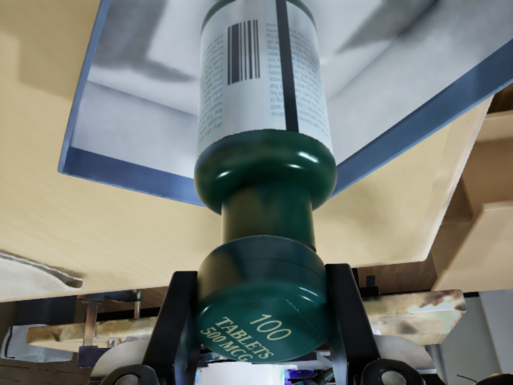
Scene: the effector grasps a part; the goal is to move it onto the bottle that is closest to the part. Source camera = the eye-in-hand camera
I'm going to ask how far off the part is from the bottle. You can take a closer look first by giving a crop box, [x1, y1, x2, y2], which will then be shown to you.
[120, 175, 330, 385]
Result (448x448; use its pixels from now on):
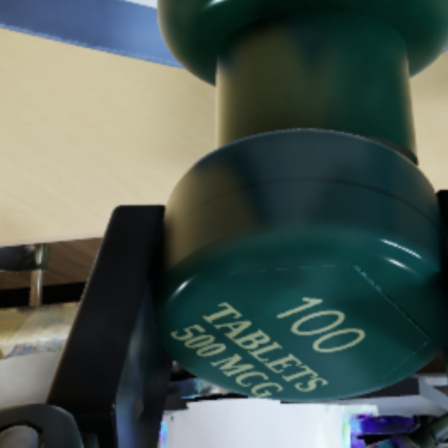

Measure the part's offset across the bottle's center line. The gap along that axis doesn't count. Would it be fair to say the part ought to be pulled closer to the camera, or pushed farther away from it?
pushed

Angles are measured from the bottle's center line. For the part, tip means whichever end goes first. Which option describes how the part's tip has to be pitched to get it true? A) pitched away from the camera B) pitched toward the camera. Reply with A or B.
B
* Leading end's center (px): [302, 220]
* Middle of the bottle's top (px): [316, 170]
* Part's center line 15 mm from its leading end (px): [304, 313]
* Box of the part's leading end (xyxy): [164, 125, 439, 298]
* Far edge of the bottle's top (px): [317, 201]
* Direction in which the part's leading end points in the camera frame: [-0.01, -0.64, 0.76]
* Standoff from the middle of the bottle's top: 9 mm
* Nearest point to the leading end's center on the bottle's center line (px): [319, 227]
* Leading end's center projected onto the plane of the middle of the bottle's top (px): [300, 162]
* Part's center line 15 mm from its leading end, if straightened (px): [306, 329]
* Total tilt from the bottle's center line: 22 deg
